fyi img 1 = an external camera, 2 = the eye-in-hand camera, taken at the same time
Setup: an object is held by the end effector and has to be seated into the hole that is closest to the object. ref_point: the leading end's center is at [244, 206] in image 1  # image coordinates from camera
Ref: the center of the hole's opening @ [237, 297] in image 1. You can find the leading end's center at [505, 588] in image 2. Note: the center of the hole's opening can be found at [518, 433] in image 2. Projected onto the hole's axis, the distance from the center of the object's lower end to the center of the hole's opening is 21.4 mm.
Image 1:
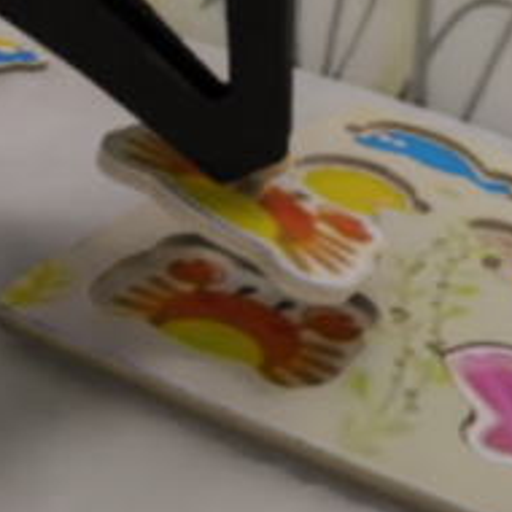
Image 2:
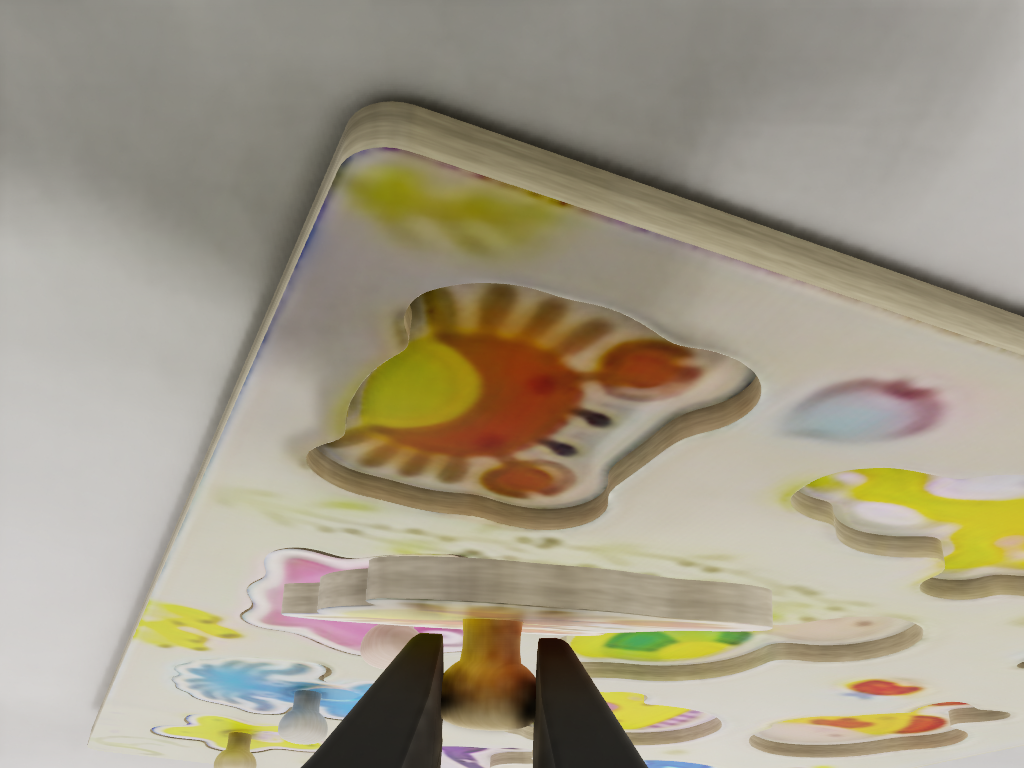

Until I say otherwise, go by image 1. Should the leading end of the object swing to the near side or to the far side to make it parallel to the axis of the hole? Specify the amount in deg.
0.1° to the far side
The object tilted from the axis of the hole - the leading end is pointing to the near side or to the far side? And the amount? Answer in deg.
0.1° to the near side
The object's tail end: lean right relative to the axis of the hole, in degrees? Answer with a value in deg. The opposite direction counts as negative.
14.6
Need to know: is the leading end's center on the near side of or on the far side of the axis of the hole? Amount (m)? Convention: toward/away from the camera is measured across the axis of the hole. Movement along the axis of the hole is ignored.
0.000 m
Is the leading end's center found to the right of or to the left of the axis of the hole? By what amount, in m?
0.002 m left
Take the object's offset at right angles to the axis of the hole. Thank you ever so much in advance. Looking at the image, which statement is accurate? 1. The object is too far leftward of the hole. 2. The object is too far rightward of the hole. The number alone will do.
1
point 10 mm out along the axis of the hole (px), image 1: [244, 257]
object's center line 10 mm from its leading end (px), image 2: [500, 678]
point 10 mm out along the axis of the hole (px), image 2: [513, 504]
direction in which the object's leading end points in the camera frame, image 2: [0.05, -0.96, 0.28]
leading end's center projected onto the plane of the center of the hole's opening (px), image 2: [515, 426]
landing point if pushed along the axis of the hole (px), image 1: [229, 297]
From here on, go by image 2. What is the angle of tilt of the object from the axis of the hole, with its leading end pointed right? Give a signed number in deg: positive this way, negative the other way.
-0.7
